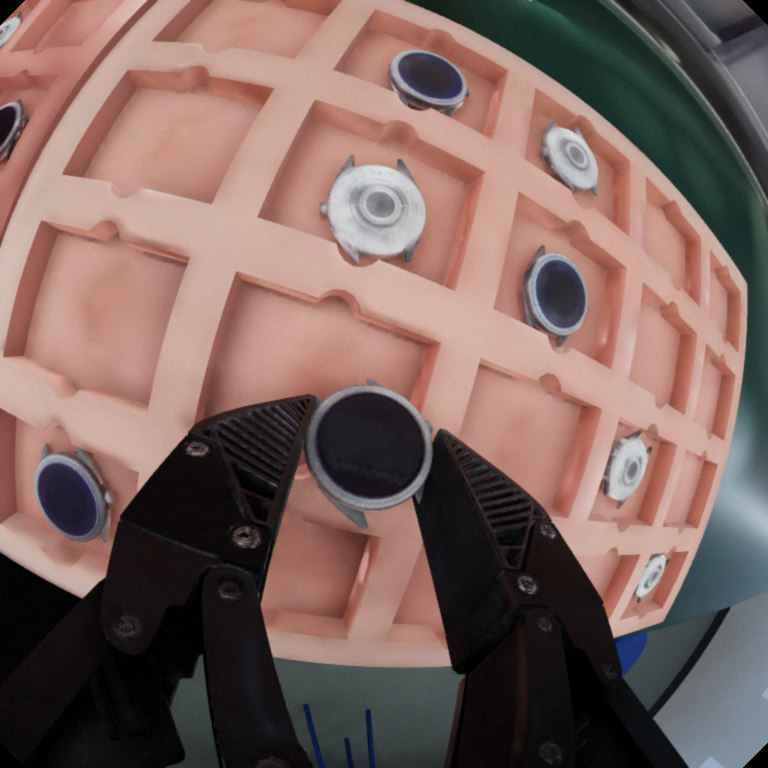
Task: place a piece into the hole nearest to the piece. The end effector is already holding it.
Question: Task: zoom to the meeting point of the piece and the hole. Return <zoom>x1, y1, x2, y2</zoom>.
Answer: <zoom>120, 200, 580, 660</zoom>
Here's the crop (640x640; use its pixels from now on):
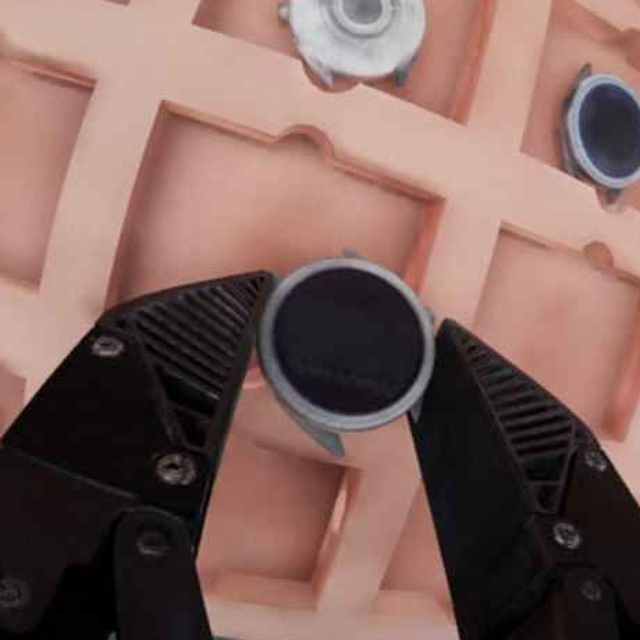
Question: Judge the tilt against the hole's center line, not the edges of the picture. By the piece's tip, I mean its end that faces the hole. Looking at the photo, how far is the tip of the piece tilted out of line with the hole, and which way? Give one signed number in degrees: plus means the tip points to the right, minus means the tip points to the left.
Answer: -3.5°
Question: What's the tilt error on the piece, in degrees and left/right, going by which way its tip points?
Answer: 3.5° left
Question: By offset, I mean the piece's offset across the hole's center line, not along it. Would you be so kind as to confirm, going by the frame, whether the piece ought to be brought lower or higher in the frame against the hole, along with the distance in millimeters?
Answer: Higher, 21.2 mm
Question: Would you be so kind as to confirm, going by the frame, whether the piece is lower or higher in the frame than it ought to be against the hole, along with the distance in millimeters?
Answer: Lower, 21.2 mm
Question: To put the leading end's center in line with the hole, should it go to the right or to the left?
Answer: Left
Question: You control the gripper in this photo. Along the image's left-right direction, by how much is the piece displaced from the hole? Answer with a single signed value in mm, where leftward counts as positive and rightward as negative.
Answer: -14.3 mm
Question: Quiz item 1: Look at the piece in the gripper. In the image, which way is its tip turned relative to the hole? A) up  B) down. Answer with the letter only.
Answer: B
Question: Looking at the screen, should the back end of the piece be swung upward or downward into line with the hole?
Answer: downward
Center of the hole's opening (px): (276, 259)
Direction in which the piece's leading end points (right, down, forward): [-0.27, 0.43, 0.86]
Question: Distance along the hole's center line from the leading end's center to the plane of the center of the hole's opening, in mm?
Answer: Can't tell exactly from nearly end-on: roughly 11 to 25 mm. A look from the side would help.
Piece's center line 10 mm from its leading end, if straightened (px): (350, 362)
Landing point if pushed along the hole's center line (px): (331, 337)
